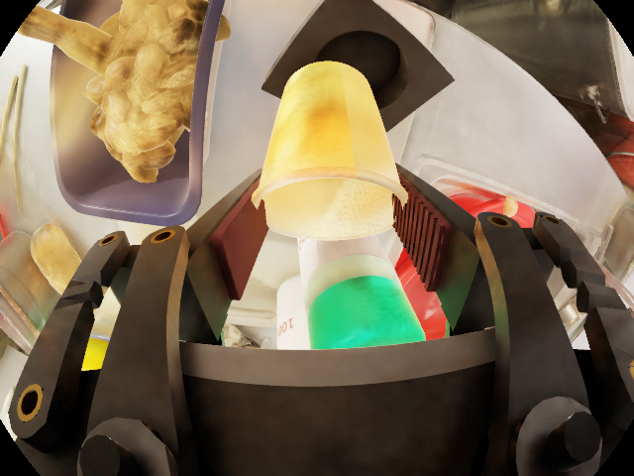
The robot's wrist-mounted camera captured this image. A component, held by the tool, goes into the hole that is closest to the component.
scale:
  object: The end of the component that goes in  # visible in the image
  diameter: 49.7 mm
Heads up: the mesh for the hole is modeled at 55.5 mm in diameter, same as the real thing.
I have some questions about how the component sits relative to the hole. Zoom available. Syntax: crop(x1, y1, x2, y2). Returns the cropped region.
crop(160, 0, 500, 340)
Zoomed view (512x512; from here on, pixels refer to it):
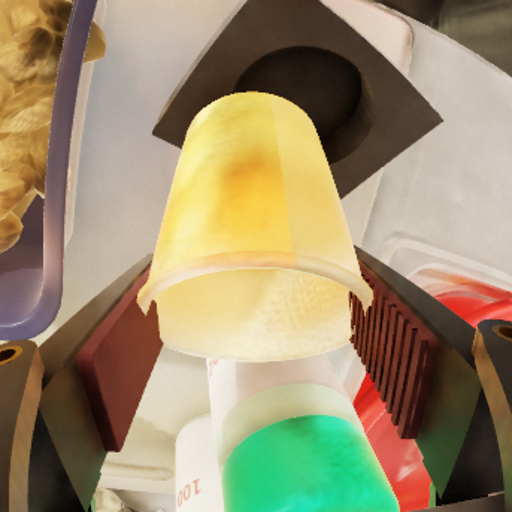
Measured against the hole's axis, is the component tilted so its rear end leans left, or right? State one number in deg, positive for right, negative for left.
1
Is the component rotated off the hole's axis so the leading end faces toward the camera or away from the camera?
Toward
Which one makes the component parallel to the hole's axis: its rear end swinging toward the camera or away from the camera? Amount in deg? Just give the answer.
Toward, 9°
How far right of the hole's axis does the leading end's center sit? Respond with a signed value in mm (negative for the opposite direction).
-20
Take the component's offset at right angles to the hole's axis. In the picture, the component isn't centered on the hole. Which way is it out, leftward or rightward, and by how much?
Leftward, 20 mm
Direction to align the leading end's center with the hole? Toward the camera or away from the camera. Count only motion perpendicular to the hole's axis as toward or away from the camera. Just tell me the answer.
Toward
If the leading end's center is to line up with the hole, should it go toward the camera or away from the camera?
Toward
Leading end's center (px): (251, 142)
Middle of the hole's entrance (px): (303, 112)
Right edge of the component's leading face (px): (316, 138)
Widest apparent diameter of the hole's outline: 145 px
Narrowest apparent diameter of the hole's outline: 122 px
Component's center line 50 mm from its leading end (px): (254, 256)
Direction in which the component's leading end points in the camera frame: [0.01, -0.95, 0.31]
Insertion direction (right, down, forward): [0.04, -0.89, 0.46]
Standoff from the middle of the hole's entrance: 17 mm
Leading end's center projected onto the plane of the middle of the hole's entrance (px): (252, 121)
